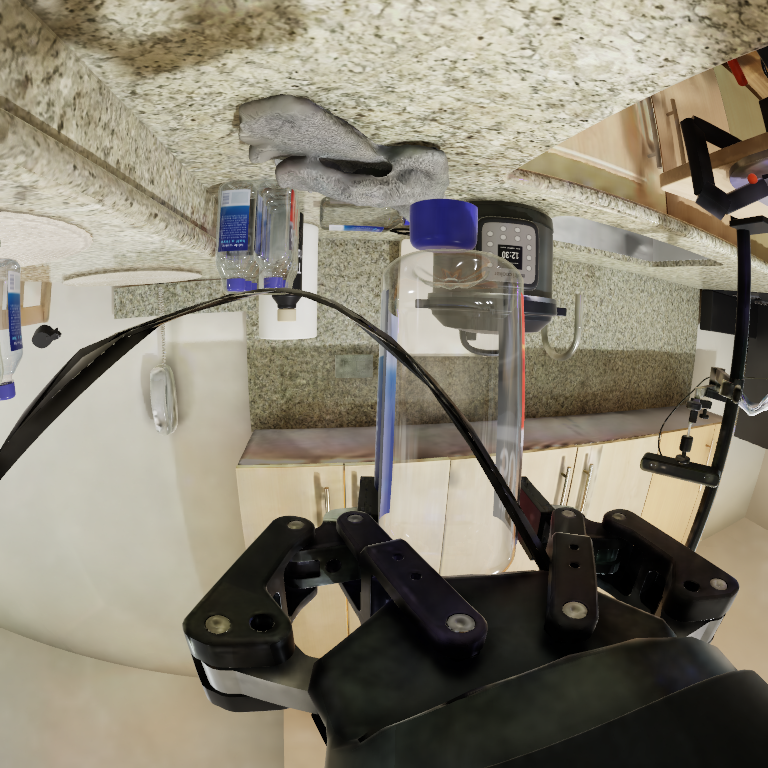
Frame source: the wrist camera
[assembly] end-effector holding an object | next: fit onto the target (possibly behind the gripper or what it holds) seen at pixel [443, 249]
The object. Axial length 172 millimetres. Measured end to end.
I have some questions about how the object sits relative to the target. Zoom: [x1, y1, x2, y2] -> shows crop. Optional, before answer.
[280, 200, 590, 510]
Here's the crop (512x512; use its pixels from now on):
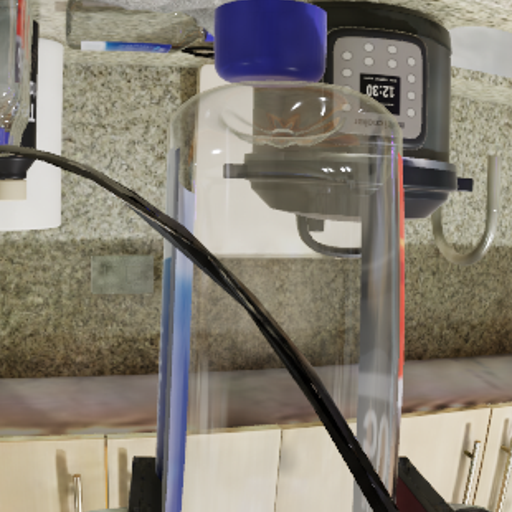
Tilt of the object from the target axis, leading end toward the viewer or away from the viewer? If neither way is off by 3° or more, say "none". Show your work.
If it were straight, the object would be seen about 84° from end-on
It's seen about 68° from end-on
Its back end leans 84 - 68 = 16° toward the viewer, so its leading end points away from the viewer
Final answer: Away
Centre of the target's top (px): (269, 82)
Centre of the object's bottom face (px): (282, 114)
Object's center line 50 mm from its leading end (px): (280, 291)
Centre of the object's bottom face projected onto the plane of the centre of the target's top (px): (282, 85)
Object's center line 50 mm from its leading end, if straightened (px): (275, 289)
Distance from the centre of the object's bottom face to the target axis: 5.6 mm
